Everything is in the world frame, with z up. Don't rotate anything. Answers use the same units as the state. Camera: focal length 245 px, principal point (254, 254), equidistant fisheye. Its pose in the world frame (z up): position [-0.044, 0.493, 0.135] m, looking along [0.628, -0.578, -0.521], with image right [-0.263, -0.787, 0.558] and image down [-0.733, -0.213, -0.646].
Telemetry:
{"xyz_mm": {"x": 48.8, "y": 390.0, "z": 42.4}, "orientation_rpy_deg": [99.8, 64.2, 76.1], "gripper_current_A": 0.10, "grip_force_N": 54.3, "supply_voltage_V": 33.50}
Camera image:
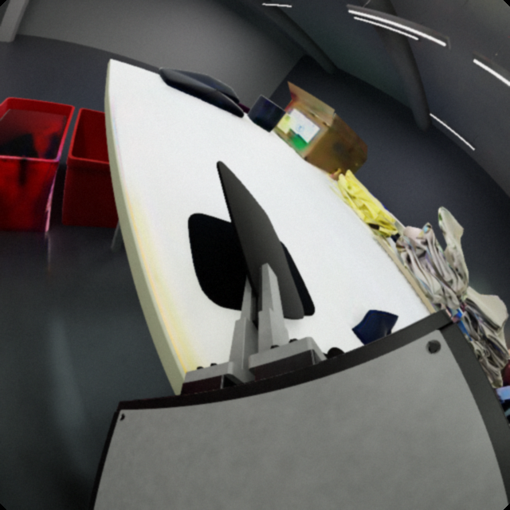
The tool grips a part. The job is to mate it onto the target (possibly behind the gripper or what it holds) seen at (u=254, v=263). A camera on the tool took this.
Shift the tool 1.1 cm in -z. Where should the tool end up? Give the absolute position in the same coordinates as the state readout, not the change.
{"x": 48.8, "y": 390.0, "z": 31.4}
